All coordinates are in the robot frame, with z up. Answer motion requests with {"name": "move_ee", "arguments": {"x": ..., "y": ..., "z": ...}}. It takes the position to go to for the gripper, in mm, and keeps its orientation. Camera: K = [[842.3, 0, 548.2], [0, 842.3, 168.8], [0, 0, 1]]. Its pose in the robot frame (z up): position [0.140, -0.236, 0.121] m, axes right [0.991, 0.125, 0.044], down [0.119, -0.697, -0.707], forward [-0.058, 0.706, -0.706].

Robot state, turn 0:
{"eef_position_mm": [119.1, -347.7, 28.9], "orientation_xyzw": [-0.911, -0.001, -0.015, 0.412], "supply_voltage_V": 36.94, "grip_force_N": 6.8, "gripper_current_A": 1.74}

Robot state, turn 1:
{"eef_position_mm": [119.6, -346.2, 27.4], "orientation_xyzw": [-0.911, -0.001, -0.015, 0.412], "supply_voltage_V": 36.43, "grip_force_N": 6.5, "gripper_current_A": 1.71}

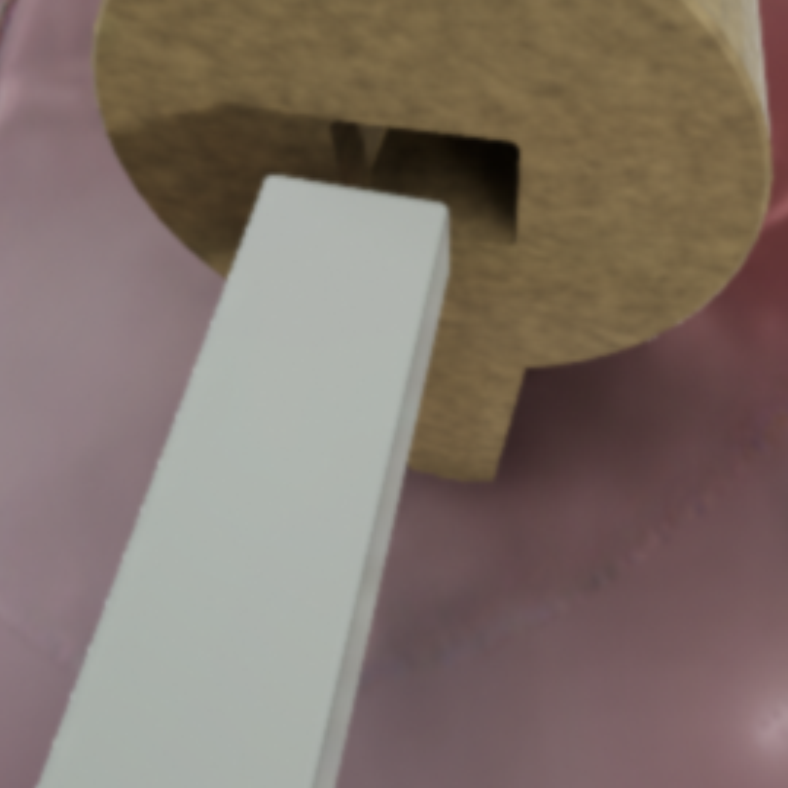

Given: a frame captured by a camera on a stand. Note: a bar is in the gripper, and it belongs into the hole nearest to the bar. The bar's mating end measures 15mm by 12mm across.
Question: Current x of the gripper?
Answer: 119.6 mm

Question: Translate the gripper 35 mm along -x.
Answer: {"name": "move_ee", "arguments": {"x": 84.6, "y": -346.2, "z": 27.4}}

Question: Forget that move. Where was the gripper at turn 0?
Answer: [119.1, -347.7, 28.9]
